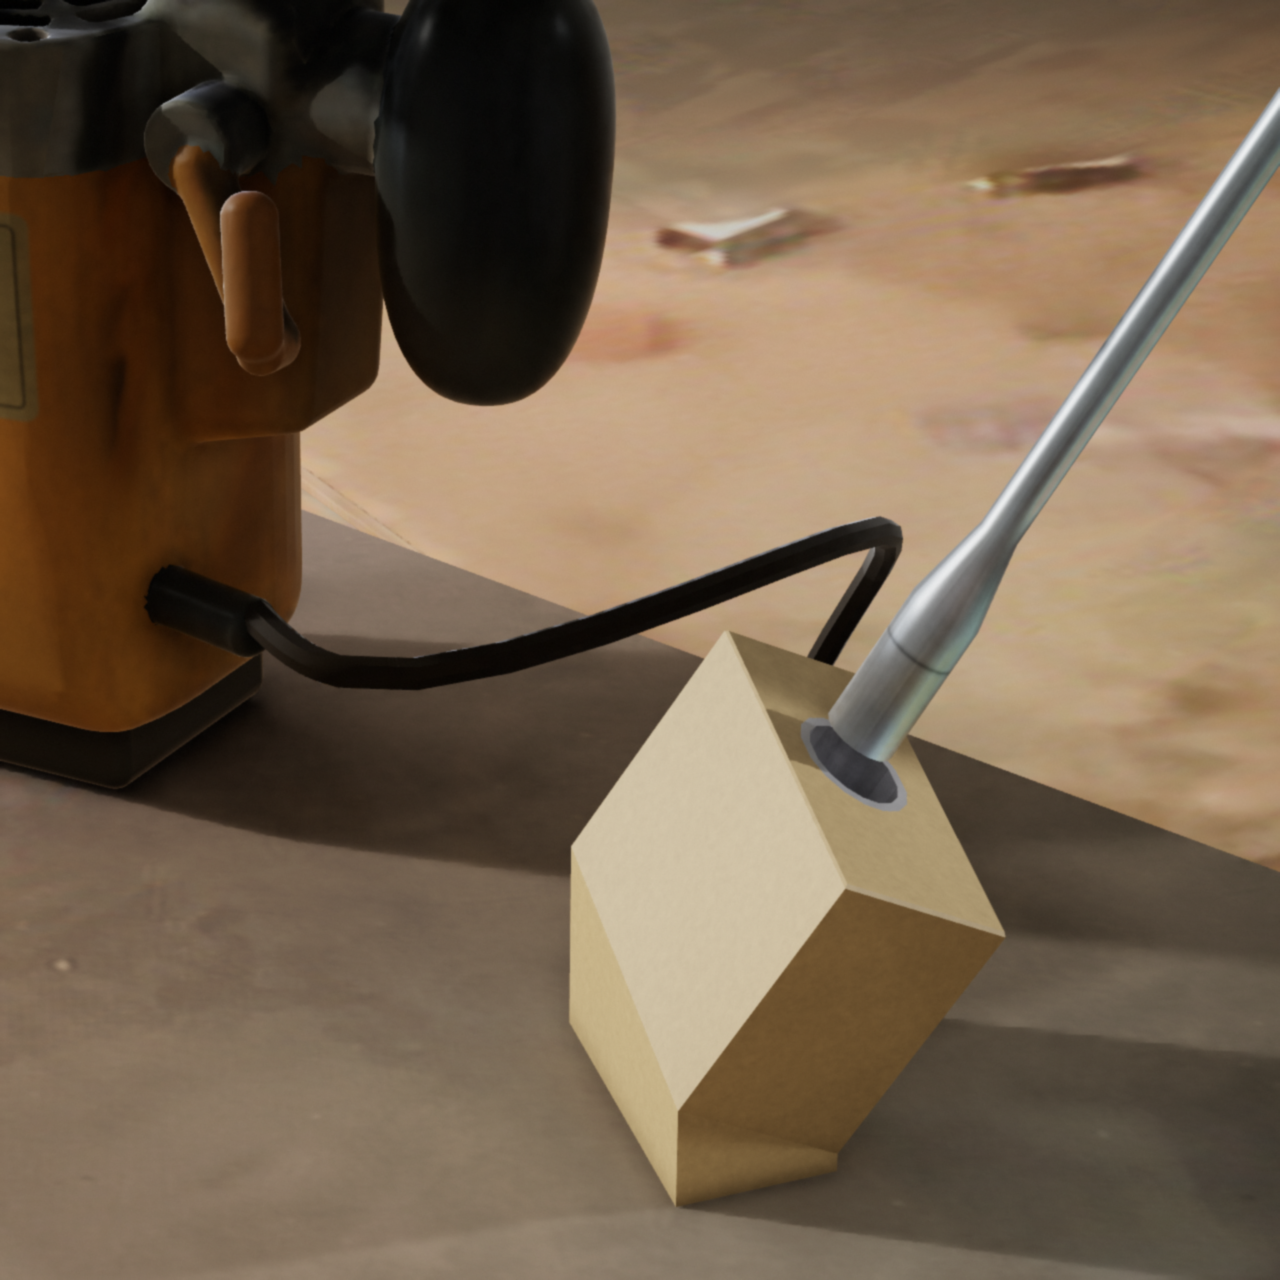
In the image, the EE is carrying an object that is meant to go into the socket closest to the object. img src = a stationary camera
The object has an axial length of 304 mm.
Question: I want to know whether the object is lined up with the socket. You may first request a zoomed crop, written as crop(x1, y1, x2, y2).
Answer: crop(680, 440, 1100, 860)
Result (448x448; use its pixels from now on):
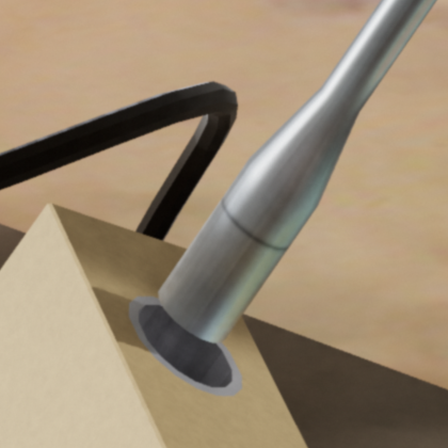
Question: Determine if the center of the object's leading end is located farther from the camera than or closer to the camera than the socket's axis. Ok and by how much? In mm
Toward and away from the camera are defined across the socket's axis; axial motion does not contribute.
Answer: farther, 0.6 mm
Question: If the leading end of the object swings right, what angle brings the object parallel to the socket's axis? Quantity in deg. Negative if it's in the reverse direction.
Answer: -3
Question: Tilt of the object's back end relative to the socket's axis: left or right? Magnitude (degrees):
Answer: left, 3°
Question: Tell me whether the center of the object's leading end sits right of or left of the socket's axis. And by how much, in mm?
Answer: left, 2.2 mm
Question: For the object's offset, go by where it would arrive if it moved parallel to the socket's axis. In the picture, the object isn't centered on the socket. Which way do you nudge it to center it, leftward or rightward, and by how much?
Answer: Rightward, 2.2 mm
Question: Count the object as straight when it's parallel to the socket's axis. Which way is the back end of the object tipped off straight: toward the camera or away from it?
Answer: The back end is tipped away from the camera.
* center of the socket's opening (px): (185, 345)
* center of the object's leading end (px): (191, 316)
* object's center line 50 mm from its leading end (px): (344, 85)
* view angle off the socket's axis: 65°
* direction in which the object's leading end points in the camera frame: [-0.50, 0.79, 0.37]
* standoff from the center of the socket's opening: 4.9 mm
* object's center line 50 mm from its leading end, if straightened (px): (352, 97)
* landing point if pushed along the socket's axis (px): (175, 337)
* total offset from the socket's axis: 2.3 mm
